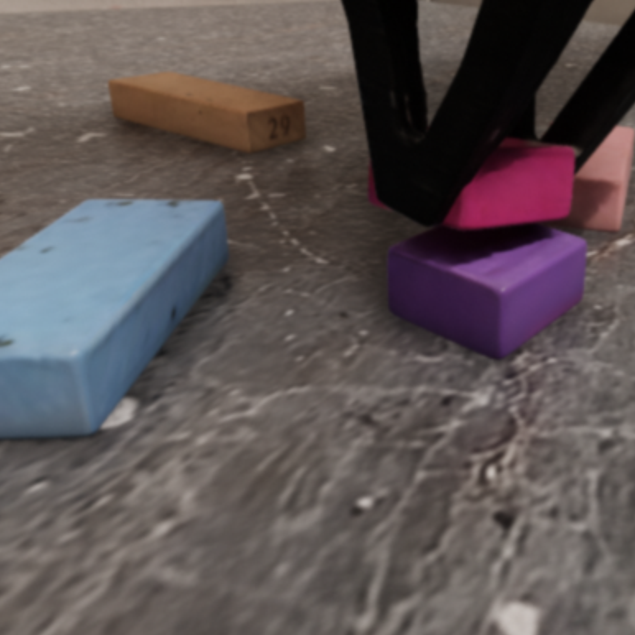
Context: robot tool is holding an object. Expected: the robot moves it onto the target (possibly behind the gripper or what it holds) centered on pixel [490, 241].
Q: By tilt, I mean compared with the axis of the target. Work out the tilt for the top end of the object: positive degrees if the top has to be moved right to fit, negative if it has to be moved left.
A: -3°

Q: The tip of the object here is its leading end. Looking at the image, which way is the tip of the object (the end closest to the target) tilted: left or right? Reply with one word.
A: left

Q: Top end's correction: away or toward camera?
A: toward

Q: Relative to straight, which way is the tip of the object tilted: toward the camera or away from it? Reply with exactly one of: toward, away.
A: toward

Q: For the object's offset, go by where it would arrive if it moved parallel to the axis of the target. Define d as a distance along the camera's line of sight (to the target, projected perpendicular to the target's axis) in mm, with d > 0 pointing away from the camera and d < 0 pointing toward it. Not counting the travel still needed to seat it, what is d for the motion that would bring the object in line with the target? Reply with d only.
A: -4

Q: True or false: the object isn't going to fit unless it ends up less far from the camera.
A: True

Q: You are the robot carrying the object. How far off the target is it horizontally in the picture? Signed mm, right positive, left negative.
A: -5 mm

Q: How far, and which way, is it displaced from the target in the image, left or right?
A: 5 mm left

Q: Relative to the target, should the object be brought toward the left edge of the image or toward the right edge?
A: It should be brought toward the right edge.
